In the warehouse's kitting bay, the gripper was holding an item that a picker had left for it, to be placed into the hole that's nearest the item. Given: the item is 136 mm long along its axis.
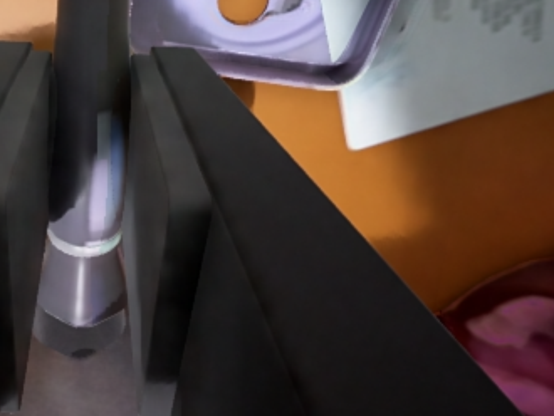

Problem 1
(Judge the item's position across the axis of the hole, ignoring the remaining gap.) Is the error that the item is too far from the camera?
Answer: No

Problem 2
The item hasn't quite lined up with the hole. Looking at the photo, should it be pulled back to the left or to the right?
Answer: It should be pulled back to the left.

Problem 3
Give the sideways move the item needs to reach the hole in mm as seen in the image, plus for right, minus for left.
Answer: -1.0 mm

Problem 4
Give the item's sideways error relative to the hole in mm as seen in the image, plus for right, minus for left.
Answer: +1.0 mm

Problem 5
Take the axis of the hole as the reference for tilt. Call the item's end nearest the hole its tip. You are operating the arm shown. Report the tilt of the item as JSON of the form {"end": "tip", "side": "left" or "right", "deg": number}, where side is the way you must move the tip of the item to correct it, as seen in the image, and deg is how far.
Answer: {"end": "tip", "side": "right", "deg": 4.7}

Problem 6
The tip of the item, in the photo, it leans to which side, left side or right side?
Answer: left
